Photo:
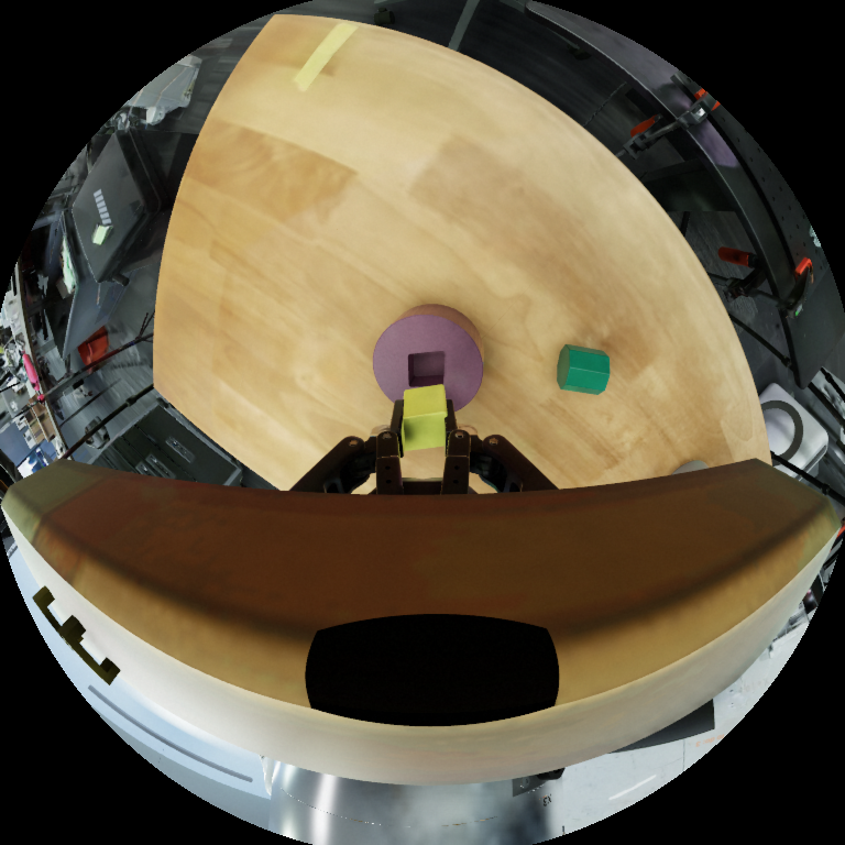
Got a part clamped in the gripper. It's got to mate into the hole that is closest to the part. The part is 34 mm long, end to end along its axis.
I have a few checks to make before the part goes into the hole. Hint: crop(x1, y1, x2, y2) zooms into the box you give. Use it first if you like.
crop(370, 320, 490, 440)
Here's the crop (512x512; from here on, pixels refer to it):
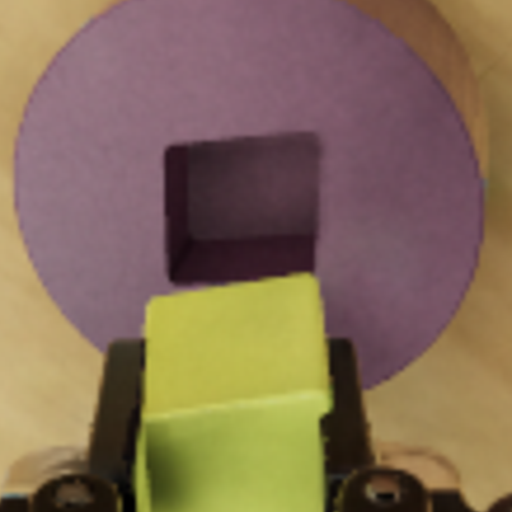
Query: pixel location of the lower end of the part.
[232, 354]
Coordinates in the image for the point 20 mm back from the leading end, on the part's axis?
[232, 423]
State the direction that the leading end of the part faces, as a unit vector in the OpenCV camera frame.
[0.01, -0.60, 0.80]
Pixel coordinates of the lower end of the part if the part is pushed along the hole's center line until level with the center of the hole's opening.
[265, 263]
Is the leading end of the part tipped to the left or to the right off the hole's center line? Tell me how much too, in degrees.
10° left
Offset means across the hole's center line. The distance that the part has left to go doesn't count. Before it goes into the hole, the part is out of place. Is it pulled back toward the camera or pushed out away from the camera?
Pushed out
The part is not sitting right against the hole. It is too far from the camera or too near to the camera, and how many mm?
Too far from the camera, by 8.7 mm.
